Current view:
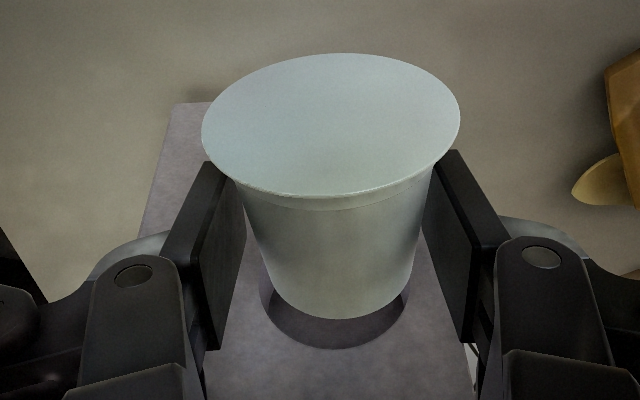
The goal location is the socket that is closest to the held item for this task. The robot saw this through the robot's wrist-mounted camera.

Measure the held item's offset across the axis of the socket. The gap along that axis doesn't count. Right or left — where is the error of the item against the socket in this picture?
Right

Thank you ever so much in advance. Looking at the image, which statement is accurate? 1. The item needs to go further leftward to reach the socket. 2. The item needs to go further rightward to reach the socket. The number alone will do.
1

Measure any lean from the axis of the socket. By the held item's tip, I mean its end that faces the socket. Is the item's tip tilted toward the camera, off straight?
Yes.

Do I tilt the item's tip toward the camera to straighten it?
No.
